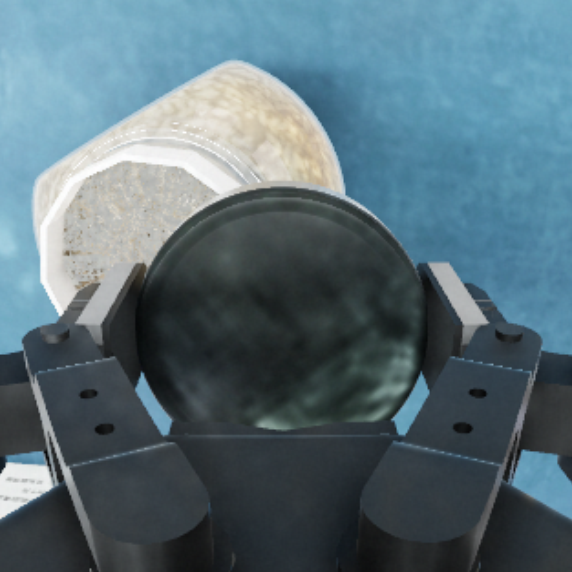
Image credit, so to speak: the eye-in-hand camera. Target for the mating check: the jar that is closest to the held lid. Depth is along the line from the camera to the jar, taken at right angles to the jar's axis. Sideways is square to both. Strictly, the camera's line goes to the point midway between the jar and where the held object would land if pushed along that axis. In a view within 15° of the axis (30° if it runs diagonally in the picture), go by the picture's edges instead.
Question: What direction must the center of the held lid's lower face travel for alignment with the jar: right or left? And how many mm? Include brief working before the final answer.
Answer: Leading end at (281, 317), jar at (146, 270)
Gap along the axis ≈ 6.2 mm
Pushed straight on, it lands at (283, 306)
Its miss has a component of 141.3 px right
Scale that way ≈ 4.19 px/mm
Offset = 141.3 / 4.19 = 33.7 mm
Answer: 33.7 mm left
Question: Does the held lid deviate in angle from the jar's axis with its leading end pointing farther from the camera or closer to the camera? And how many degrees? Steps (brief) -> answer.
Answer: If it were straight, the held lid would be seen about 25° from end-on
It's seen about 17° from end-on
Its rear end leans 25 - 17 = 8° closer to the camera, so its leading end points farther from the camera
Answer: 8° farther
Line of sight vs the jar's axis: 26°
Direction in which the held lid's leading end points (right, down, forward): [-0.02, -0.22, 0.98]
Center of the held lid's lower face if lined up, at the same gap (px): (139, 279)
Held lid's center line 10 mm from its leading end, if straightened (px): (278, 336)
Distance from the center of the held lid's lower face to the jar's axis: 34.0 mm
